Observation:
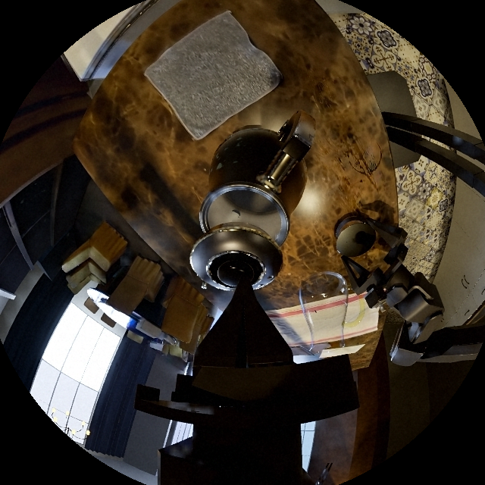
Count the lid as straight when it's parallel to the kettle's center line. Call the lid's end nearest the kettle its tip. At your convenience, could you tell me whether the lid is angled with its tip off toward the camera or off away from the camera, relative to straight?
Away
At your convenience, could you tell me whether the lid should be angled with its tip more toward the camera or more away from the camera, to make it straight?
Toward
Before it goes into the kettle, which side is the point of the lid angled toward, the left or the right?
It's angled toward the left.
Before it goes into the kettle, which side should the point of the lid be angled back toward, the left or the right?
It should be angled back toward the right.
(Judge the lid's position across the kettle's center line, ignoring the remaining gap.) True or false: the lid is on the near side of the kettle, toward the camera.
False
